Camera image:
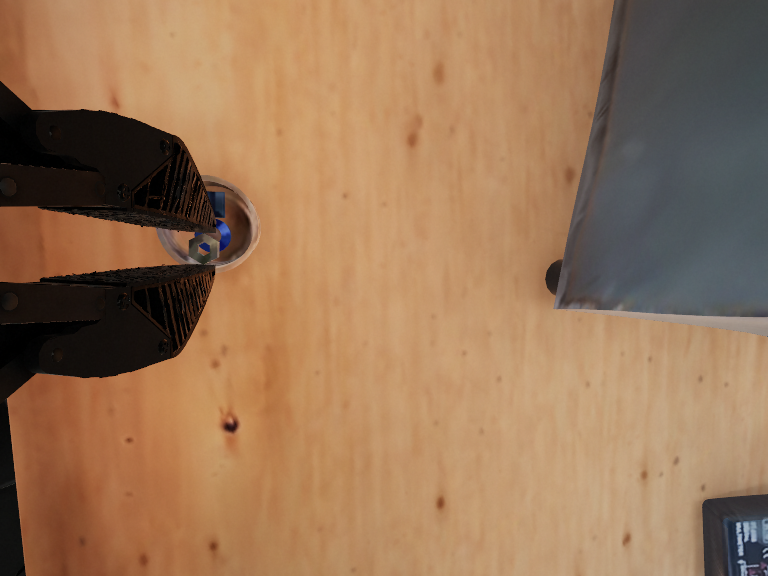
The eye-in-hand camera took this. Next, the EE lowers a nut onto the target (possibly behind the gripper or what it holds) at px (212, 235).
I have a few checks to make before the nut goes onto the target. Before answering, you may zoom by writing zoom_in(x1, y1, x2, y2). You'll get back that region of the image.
zoom_in(160, 200, 260, 300)
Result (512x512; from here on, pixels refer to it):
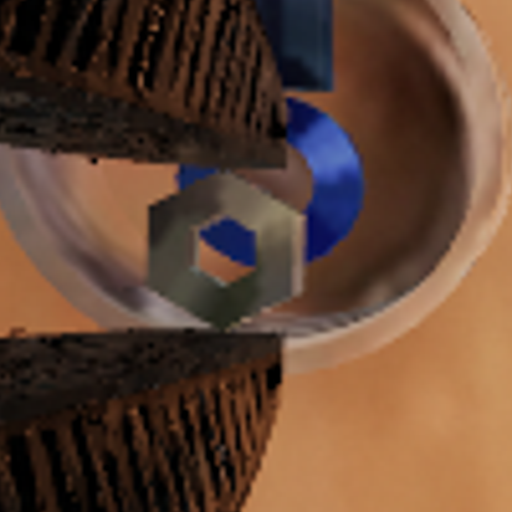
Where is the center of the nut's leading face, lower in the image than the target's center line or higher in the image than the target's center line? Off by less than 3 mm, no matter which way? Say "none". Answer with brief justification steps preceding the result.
Leading end at (232, 250), target at (268, 181)
Gap along the axis ≈ 23.0 mm
Pushed straight on, it lands at (276, 249)
Its miss has a component of 67.6 px toward the bottom of the picture
Scale that way ≈ 10.99 px/mm
Offset = 67.6 / 10.99 = 6.2 mm
Answer: Lower
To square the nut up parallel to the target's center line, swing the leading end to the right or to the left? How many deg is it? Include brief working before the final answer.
Leading end at (232, 250)
10 mm back along its center line: (208, 250)
If it were straight, that would be at (210, 250)
The difference has a component of 1.8 px to the left
At about 13.56 px/mm, that's 1.8 / 13.56 = 0.1 mm
Its tail end leans asin(0.1 / 10) = 1° that way, so its leading end points to the right
Answer: 1 degree left
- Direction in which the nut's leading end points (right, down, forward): [-0.19, -0.08, 0.98]
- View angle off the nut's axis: 10 degrees
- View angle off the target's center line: 9 degrees
